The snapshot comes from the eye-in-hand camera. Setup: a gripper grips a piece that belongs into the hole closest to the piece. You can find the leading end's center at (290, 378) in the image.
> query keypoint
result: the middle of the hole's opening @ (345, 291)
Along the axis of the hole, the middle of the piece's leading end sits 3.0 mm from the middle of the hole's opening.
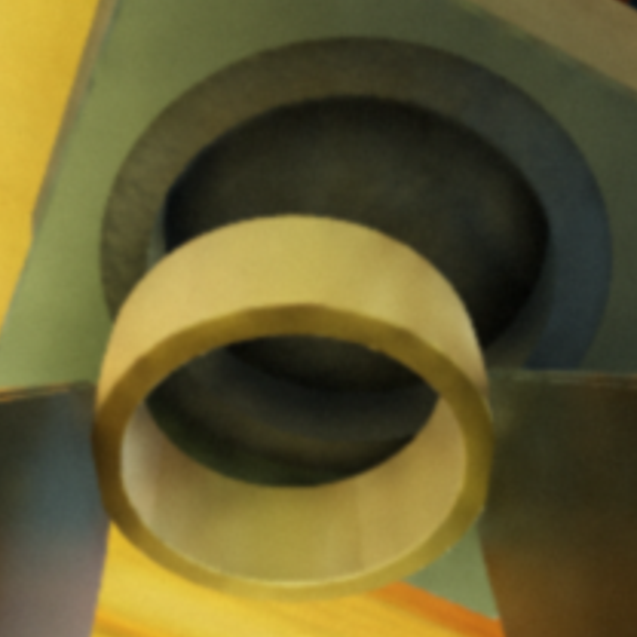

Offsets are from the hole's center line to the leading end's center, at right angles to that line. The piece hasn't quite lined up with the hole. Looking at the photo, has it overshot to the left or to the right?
It has overshot to the left.
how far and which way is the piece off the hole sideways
4.5 mm left
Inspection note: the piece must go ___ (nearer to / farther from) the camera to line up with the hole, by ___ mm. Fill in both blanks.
Nearer to, 9.9 mm
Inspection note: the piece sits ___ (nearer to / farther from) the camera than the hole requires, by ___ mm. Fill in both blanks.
Farther from, 9.9 mm
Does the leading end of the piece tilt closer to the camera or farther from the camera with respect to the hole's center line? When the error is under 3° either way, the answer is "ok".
ok
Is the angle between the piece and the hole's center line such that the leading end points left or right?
left
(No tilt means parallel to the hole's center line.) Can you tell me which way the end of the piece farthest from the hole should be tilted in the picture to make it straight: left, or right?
Left
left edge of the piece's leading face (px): (107, 367)
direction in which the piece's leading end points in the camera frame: [0.05, -0.67, 0.74]
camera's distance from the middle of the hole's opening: 10.6 cm
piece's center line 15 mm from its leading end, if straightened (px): (275, 473)
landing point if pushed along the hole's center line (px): (293, 361)
